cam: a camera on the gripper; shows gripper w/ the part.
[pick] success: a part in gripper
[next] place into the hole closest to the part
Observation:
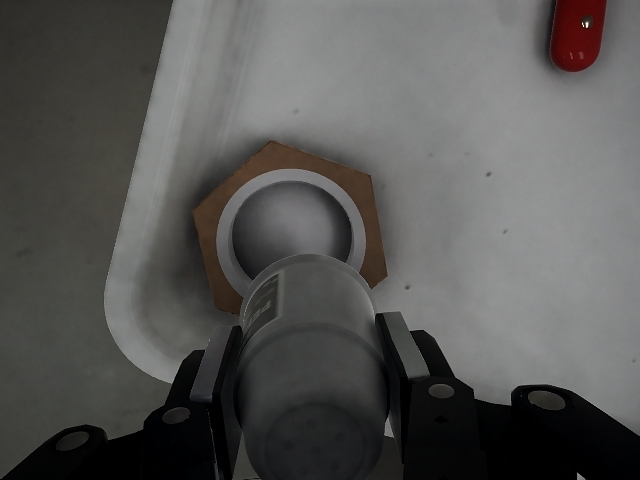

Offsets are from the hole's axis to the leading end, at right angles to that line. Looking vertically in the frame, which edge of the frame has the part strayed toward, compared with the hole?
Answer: The bottom edge

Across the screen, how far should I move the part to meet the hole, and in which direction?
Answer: 6.3 mm to the left
